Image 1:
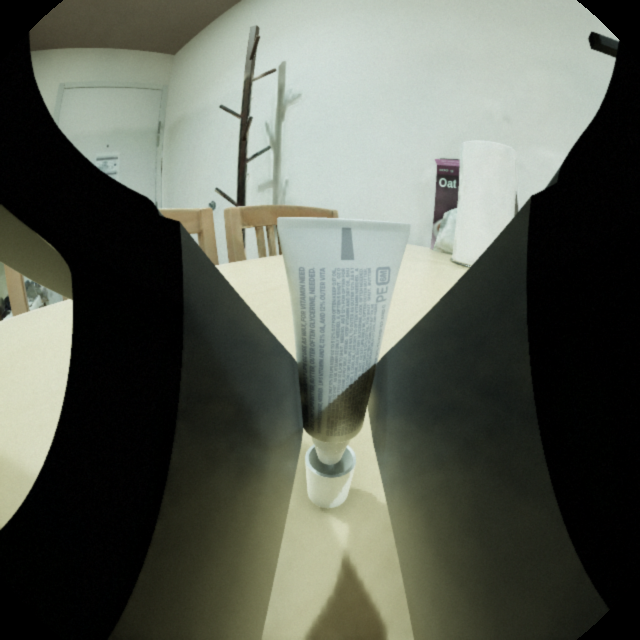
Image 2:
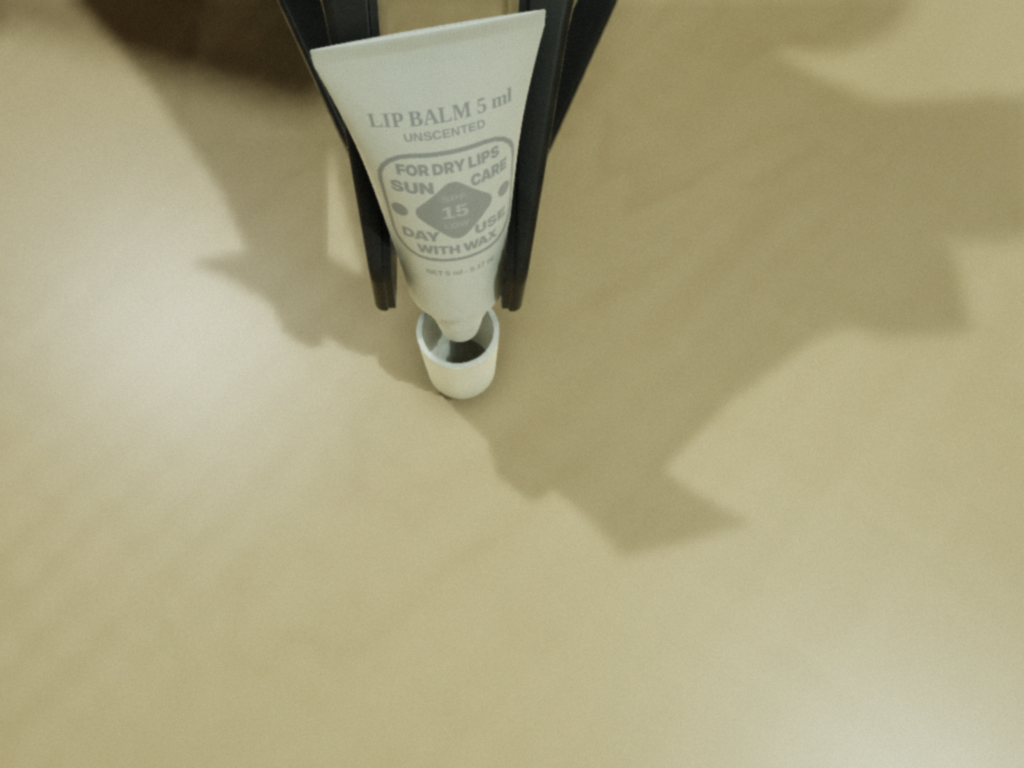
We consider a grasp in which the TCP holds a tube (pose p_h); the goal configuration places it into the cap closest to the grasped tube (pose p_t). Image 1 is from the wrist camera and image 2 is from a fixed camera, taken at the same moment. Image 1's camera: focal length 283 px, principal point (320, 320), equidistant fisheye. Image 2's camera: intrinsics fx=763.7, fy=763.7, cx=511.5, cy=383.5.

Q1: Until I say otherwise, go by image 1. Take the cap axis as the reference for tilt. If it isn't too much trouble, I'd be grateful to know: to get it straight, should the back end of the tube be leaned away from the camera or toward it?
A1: Away
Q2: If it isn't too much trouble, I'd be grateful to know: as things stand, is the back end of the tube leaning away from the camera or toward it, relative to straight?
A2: Toward
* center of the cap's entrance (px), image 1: (330, 457)
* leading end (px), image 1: (329, 456)
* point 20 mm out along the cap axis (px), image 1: (335, 406)
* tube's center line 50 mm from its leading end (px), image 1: (342, 291)
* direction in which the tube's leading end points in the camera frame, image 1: [-0.03, 0.90, 0.44]
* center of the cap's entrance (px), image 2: (457, 329)
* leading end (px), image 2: (460, 326)
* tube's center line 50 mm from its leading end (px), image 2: (440, 125)
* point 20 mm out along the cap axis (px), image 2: (451, 277)
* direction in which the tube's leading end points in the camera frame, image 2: [-0.02, 0.42, 0.91]
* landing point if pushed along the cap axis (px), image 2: (460, 328)
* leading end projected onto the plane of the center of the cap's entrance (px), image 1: (329, 458)
